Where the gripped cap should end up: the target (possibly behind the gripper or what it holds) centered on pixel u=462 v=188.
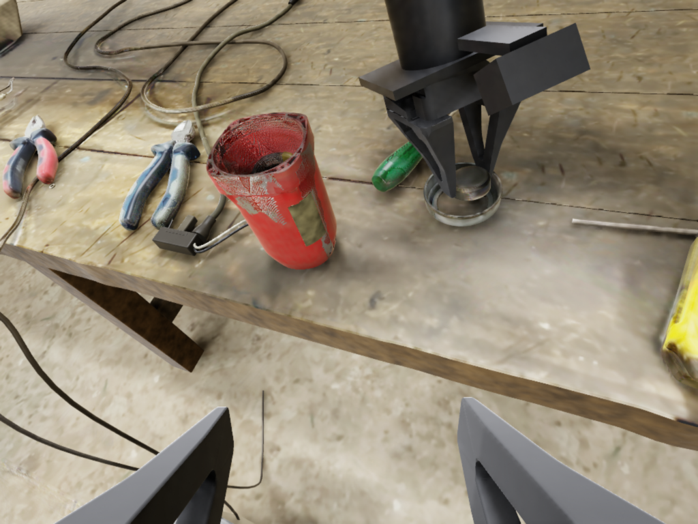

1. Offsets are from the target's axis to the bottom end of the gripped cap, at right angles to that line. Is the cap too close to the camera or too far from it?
Too close

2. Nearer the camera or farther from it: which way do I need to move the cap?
Farther from it.
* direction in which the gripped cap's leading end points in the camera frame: [0.27, 0.67, 0.69]
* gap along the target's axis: 7.1 mm
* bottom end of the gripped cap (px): (469, 188)

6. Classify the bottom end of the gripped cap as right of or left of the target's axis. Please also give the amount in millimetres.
right, 5.9 mm

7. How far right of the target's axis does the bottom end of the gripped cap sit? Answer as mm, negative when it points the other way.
5.9

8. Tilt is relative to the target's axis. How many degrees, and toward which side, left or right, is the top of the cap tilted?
5 degrees, left
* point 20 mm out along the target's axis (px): (462, 170)
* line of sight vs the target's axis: 45°
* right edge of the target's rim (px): (500, 187)
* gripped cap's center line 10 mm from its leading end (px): (468, 178)

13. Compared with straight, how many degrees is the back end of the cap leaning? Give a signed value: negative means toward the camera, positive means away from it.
+7°

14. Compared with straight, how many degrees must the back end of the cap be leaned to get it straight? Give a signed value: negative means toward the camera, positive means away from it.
-7°
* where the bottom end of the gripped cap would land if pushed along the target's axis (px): (469, 194)
